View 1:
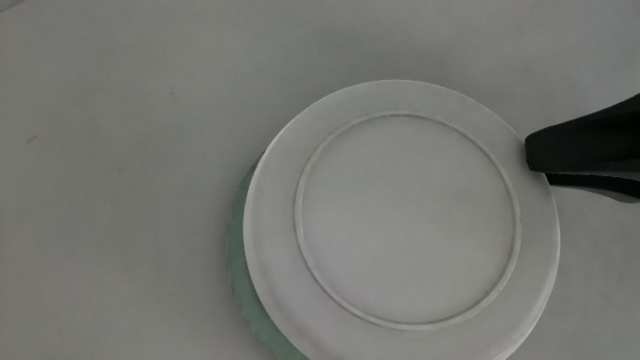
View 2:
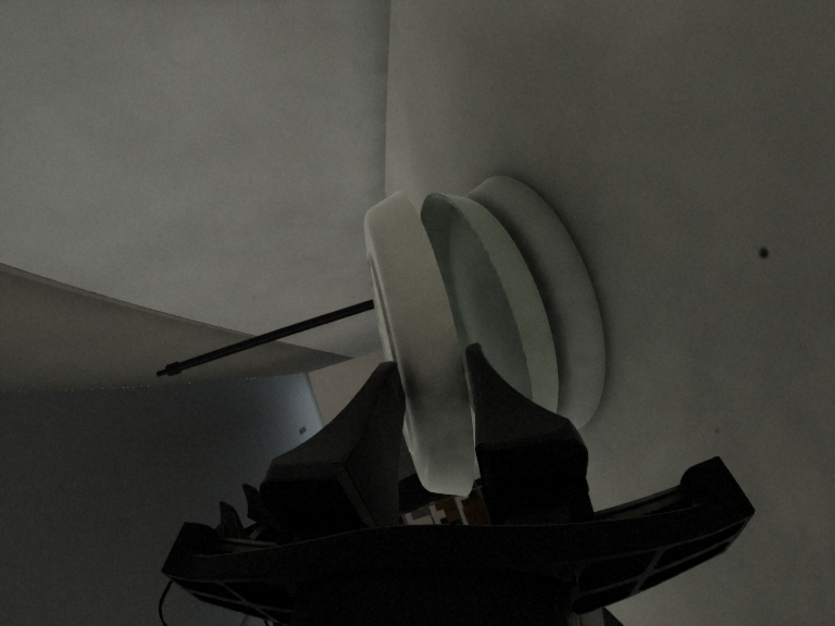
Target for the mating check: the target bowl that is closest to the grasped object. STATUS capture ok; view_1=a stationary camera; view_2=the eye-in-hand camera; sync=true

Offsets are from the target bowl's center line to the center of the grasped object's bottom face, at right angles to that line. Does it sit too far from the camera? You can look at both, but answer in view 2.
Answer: No.
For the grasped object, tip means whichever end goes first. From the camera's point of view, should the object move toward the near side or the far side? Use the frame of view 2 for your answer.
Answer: Toward the far side.
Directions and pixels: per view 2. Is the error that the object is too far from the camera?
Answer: No
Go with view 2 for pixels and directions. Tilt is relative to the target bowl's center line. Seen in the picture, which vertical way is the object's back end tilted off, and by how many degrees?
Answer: Up, 6°
